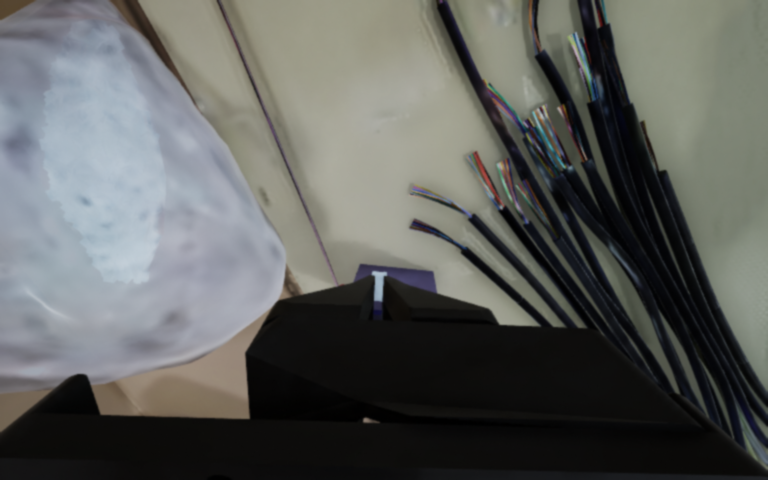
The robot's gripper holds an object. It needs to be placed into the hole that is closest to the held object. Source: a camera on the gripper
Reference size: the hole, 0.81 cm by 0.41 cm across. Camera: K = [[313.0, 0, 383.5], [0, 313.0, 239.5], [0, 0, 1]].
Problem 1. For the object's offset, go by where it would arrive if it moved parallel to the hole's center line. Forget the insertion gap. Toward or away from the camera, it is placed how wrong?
Too much toward the camera

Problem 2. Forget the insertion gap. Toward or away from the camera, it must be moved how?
Away from the camera

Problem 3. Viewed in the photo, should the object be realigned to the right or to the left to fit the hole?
Left

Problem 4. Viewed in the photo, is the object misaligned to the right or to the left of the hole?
Right

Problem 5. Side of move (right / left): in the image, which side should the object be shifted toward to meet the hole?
Left
